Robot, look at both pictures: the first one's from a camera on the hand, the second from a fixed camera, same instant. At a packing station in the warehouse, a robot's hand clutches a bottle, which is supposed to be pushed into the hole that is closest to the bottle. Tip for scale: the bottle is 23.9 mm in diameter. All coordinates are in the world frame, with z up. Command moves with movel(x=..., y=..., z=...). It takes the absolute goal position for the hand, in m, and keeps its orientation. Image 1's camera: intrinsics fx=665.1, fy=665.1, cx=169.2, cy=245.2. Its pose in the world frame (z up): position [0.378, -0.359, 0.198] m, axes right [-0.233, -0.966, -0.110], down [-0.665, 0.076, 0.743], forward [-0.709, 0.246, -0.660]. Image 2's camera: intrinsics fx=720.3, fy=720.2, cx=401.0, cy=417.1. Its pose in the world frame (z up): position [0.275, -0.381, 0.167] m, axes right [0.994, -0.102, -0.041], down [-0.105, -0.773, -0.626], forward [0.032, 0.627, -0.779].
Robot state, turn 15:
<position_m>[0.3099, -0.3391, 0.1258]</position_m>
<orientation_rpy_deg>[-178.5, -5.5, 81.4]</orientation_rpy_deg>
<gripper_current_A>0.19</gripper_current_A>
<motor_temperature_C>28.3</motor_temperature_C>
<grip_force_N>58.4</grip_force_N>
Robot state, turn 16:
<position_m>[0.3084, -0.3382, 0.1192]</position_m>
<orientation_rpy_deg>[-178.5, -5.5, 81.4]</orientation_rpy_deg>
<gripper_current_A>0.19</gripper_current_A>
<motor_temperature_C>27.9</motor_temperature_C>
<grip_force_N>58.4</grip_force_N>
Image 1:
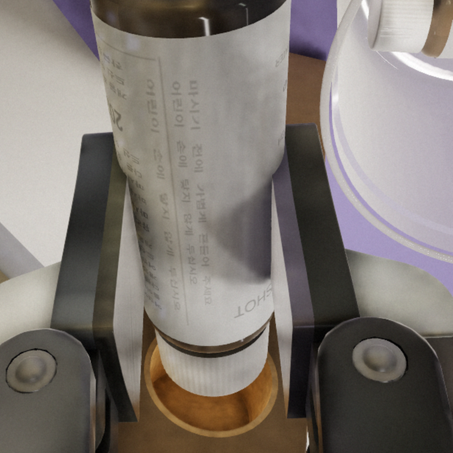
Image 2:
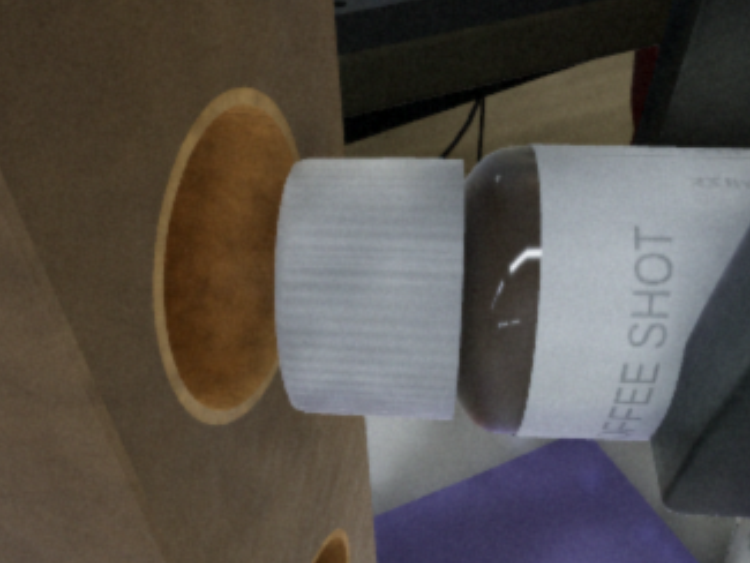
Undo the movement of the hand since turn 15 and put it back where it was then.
movel(x=0.3099, y=-0.3391, z=0.1258)
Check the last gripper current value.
0.19 A
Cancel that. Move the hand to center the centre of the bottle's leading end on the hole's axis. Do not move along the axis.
movel(x=0.3082, y=-0.3387, z=0.1214)
